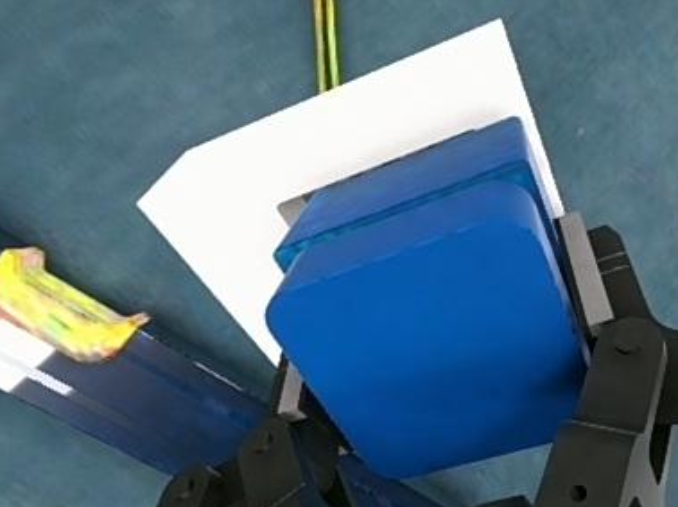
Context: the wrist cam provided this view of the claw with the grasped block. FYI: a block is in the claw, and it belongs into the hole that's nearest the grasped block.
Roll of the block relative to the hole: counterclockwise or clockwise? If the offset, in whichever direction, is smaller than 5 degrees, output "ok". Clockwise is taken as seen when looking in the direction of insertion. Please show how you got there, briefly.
Across its leading end, its midline runs from (361, 282) to (555, 216)
Matched to the hole, that would run from (361, 281) to (556, 217)
So it's rolled about 1° counterclockwise
Answer: ok
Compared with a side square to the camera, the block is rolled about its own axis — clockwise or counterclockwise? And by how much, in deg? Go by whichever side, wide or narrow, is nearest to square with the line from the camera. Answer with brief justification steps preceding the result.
Across its leading end, its midline runs from (361, 282) to (555, 216)
Square to the camera, that would run from (349, 238) to (558, 263)
So it's rolled about 29° counterclockwise
Answer: counterclockwise, 29 degrees
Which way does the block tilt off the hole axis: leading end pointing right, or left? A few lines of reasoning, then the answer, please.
Leading end at (454, 250)
50 mm back along its center line: (442, 358)
If it were straight, that would be at (454, 373)
The difference has a component of 12.8 px left
At about 4.49 px/mm, that's 12.8 / 4.49 = 2.9 mm
Its tail end leans asin(2.9 / 50) = 3° that way, so its leading end points right
Answer: right
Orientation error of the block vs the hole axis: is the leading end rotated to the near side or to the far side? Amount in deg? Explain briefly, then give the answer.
If it were straight, the block would be seen about 33° from end-on
It's seen about 28° from end-on
Its tail end leans 33 - 28 = 5° to the near side, so its leading end points to the far side
Answer: far side, 5 degrees
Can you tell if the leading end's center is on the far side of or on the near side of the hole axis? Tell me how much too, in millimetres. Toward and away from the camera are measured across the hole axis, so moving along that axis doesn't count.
near side, 5.8 mm
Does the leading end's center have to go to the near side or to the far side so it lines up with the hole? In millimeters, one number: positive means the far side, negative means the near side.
5.8
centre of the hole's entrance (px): (418, 255)
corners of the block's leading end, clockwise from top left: (310, 194), (519, 112), (585, 301), (405, 356)
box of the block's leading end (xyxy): [310, 112, 585, 356]
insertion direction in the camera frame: [-0.02, -0.60, 0.80]
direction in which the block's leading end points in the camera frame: [0.03, -0.53, 0.85]
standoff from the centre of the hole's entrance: 5.2 mm
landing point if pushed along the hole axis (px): (454, 241)
